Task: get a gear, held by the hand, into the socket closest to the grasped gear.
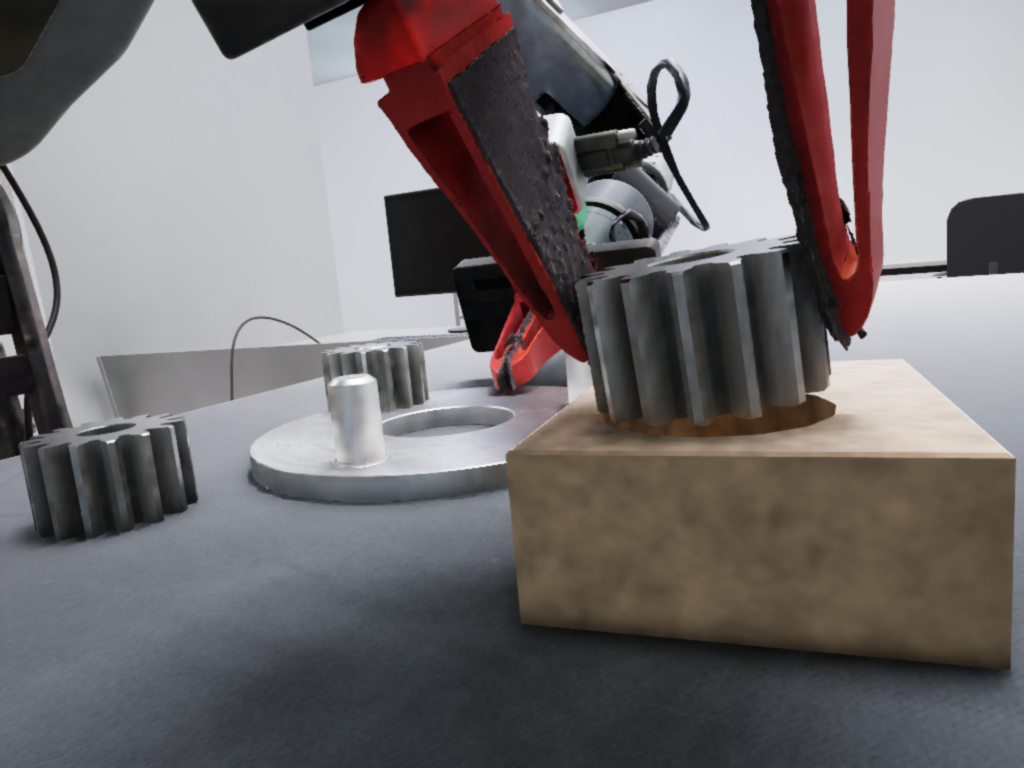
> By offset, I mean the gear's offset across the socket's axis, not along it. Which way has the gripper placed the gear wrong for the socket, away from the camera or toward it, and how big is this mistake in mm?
Toward the camera, 2.3 mm.
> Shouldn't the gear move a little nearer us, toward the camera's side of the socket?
No
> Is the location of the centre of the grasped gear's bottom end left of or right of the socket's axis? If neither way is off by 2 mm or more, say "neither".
neither
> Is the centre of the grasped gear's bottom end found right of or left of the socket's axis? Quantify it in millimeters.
left, 0.3 mm
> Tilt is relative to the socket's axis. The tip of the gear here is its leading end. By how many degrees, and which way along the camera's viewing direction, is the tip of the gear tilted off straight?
4.6° away from the camera
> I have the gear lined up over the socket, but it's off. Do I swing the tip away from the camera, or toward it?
Toward the camera.
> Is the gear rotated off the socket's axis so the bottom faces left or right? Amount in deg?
right, 5.4°
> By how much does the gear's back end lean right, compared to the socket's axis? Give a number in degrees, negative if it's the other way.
-5.4
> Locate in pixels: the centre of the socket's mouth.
(712, 408)
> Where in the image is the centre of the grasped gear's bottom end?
(709, 391)
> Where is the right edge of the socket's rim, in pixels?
(835, 404)
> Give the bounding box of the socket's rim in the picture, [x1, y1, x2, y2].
[598, 387, 836, 437]
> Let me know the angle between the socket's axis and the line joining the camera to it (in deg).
77.9°
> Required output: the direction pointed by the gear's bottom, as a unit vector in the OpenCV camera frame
[0.20, 0.96, 0.21]
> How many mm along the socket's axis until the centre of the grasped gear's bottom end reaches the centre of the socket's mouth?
3.9 mm
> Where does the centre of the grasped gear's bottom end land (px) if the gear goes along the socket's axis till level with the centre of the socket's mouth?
(710, 411)
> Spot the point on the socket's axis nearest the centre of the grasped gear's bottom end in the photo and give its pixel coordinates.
(711, 389)
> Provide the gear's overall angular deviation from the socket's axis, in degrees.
7.0°
